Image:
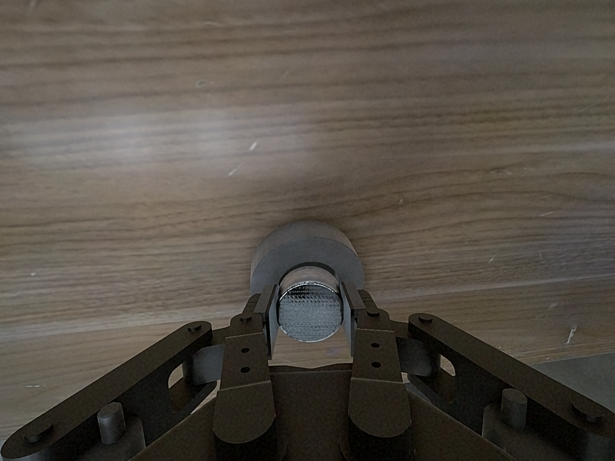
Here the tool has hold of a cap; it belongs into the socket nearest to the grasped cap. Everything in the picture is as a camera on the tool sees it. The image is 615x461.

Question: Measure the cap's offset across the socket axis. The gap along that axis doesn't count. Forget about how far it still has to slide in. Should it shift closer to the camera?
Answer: No
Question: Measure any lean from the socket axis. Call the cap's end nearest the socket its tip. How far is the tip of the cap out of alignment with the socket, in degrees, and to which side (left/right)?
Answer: 5 degrees, right
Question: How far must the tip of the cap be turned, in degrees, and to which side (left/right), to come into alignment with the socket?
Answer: 5 degrees, left
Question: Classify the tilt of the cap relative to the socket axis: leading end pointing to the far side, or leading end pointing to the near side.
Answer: far side
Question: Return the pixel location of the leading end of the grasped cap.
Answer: [309, 294]
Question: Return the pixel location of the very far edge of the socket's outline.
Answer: [313, 309]
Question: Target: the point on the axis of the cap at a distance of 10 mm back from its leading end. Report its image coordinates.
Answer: [309, 304]
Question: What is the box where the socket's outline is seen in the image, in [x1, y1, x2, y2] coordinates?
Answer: [277, 261, 338, 310]
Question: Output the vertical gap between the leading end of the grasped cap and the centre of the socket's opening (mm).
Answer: 10.7 mm
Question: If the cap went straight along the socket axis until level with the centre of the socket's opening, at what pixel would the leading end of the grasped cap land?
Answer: [306, 282]
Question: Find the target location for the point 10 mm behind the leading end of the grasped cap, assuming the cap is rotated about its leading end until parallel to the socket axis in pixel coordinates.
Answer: [312, 307]
